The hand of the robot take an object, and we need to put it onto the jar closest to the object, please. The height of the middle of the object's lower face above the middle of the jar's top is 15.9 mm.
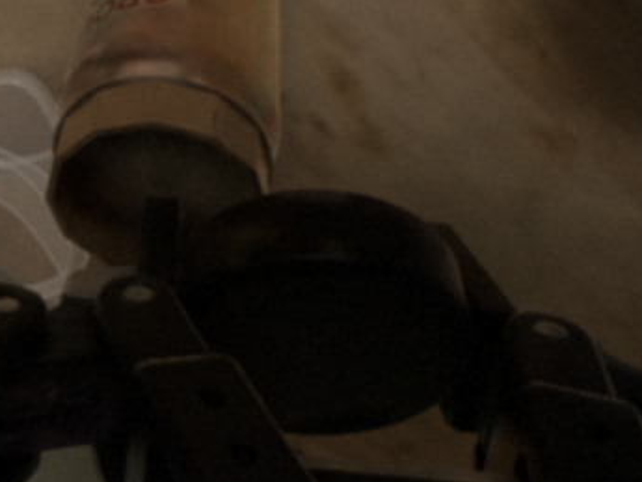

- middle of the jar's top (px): (155, 205)
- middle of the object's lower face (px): (311, 285)
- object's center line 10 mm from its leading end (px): (314, 334)
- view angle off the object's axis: 52 deg
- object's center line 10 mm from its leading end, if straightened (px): (313, 335)
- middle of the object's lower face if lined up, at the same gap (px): (147, 271)
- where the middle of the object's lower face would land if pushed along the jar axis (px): (307, 217)
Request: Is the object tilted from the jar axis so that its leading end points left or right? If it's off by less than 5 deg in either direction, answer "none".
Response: none
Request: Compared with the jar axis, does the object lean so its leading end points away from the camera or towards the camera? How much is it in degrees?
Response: 1 deg away
